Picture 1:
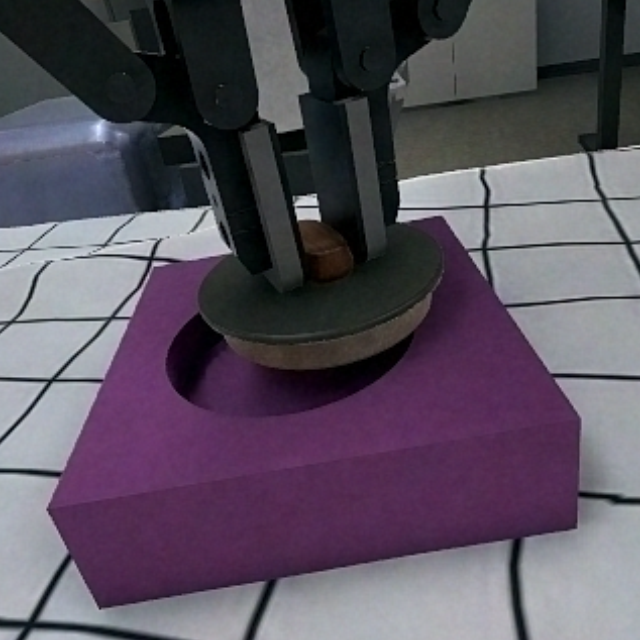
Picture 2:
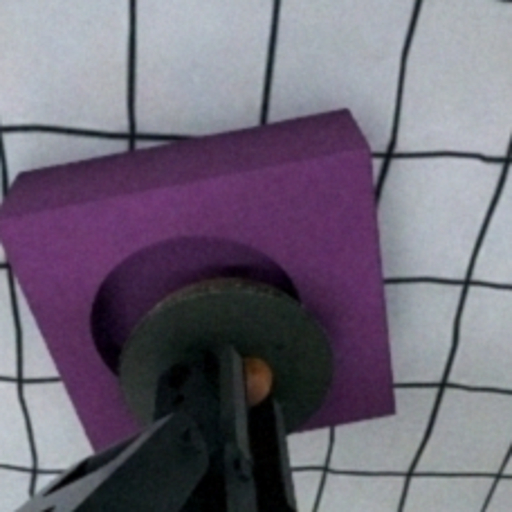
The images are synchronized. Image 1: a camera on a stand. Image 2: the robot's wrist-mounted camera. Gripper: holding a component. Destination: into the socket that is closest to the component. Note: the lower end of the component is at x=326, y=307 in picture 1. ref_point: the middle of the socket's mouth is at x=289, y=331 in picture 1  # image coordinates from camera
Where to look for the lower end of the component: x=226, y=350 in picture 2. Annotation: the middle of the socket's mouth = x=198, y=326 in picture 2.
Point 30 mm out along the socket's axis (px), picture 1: x=264, y=219
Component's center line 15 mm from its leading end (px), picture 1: x=315, y=255
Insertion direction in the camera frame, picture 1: [0.17, 0.88, 0.44]
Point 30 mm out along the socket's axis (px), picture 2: x=198, y=404
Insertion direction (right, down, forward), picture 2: [-0.08, -0.49, 0.87]
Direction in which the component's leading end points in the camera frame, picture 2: [-0.08, -0.48, 0.87]
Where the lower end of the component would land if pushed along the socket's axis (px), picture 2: x=225, y=347
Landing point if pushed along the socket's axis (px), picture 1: x=326, y=311
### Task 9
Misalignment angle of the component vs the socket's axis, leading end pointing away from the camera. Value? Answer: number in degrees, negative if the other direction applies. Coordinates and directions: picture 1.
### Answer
0
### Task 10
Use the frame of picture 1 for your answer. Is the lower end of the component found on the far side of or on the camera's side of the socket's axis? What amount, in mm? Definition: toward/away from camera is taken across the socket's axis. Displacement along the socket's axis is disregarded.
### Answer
5.5 mm to the far side
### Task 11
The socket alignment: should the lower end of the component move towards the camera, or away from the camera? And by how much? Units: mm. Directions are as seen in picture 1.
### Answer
5.5 mm towards
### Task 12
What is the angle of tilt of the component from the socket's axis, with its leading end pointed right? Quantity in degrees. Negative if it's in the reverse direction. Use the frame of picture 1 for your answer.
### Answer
0
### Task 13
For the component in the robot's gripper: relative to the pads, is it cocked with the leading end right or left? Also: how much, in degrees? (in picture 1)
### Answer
1° left
